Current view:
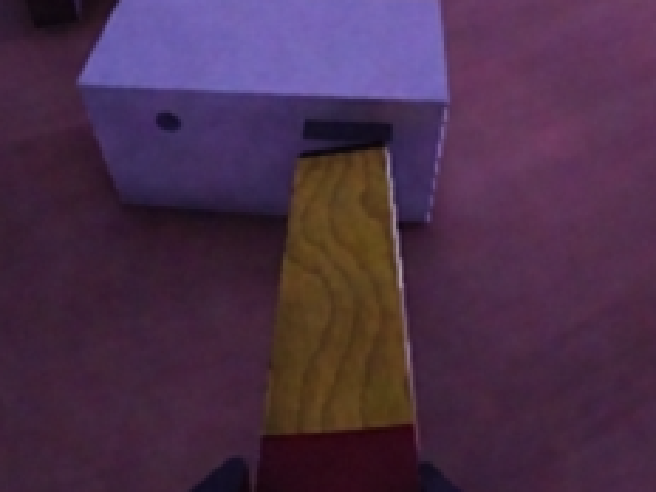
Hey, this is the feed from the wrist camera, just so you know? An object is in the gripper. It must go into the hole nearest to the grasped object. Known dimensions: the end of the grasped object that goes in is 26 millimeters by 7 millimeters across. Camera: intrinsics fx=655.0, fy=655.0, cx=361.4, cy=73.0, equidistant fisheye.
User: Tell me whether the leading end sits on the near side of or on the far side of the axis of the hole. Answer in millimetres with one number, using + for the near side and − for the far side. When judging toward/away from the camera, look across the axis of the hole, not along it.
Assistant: 0
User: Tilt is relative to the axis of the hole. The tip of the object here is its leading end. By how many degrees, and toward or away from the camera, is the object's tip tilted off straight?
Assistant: 16 degrees, away from the camera.
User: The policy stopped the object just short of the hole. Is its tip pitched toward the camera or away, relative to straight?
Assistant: Its tip is pitched away from the camera.
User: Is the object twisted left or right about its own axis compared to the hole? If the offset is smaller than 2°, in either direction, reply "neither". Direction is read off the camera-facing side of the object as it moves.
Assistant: Left
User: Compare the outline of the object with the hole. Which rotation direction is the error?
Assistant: Counterclockwise
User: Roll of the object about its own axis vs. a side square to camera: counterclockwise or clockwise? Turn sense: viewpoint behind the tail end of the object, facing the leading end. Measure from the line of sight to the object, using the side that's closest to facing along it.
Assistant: Counterclockwise
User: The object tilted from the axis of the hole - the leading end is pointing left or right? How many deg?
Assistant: Left, 2°
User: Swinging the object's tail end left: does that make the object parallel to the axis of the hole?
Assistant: Yes
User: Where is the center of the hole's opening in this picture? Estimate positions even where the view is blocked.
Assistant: (346, 131)
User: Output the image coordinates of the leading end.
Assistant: (342, 147)
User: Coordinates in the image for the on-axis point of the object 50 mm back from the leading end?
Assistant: (342, 264)
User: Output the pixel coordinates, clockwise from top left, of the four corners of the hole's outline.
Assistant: (300, 119), (393, 123), (391, 143), (301, 139)
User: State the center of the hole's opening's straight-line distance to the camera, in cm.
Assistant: 19.7 cm
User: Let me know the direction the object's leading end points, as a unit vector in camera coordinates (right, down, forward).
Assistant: [-0.03, -0.44, 0.90]
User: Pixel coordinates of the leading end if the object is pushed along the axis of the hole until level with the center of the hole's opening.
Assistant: (343, 130)
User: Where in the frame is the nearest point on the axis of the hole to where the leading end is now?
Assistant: (345, 148)
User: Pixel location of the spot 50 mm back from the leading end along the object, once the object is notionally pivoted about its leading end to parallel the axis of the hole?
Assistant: (330, 299)
